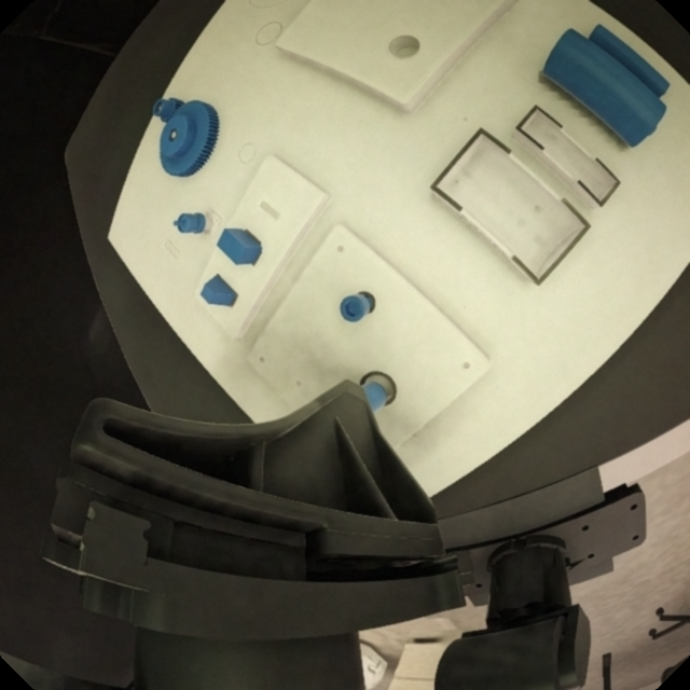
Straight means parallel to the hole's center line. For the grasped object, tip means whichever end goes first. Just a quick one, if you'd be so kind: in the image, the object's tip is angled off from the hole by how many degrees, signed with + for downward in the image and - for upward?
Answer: +8°
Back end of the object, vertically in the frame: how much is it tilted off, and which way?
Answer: 8°, up
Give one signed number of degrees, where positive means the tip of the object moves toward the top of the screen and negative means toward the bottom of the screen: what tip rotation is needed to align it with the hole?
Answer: 8
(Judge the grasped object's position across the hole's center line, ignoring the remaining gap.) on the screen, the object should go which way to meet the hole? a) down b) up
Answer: b
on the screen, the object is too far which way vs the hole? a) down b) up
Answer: a
